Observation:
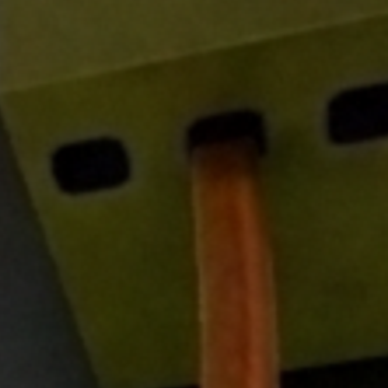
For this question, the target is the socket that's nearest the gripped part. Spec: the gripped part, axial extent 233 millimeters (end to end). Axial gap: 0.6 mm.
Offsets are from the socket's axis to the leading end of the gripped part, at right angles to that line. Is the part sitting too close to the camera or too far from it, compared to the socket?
Too far

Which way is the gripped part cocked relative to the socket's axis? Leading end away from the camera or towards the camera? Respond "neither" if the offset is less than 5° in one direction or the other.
Away

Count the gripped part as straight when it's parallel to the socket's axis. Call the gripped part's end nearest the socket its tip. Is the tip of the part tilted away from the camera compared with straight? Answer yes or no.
yes
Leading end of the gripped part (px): [224, 156]
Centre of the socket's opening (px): [225, 140]
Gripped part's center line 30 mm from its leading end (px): [233, 308]
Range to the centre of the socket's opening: 18.9 cm
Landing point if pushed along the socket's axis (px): [224, 153]
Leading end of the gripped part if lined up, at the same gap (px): [226, 144]
